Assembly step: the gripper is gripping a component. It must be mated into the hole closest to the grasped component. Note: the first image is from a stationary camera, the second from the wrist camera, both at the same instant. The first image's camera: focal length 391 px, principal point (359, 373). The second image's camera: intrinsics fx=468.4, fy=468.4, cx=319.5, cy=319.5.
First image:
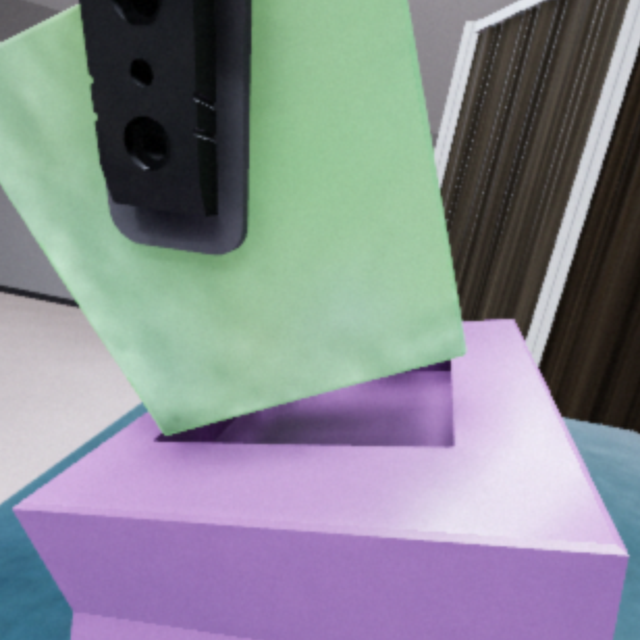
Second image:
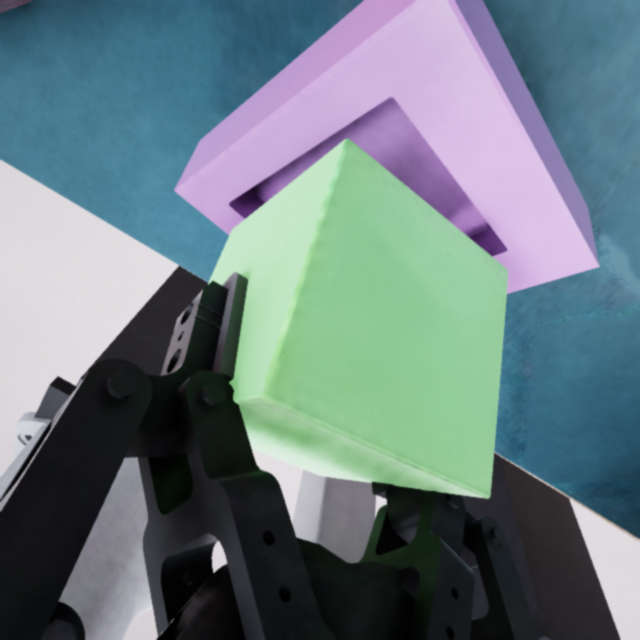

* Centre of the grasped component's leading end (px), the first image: (323, 345)
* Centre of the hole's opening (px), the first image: (329, 377)
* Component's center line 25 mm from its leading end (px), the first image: (292, 259)
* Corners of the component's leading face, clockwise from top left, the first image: (249, 339), (426, 286), (468, 356), (159, 439)
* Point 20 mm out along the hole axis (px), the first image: (318, 312)
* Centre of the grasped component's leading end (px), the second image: (360, 247)
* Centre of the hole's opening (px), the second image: (365, 226)
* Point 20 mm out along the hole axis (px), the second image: (357, 269)
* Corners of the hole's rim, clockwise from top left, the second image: (227, 203), (395, 92), (508, 250), (347, 307)
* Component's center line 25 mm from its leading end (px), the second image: (341, 310)
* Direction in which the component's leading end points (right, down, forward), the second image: [0.28, -0.87, 0.41]
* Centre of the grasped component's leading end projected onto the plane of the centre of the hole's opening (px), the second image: (363, 226)
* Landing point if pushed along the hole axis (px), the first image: (329, 377)
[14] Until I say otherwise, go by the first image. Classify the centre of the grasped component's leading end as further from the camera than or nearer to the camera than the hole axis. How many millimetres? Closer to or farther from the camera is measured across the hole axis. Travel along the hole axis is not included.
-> 1 mm further
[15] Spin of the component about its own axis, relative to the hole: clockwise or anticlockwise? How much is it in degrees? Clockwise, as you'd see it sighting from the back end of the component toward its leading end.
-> 10.1° anticlockwise
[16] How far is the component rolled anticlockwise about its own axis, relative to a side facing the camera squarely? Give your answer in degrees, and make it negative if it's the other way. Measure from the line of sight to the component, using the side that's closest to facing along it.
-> -13.4
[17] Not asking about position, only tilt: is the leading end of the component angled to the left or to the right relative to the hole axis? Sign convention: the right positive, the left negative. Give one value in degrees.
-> +10.2
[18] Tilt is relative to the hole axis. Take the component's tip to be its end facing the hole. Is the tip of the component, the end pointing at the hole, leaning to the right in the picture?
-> Yes
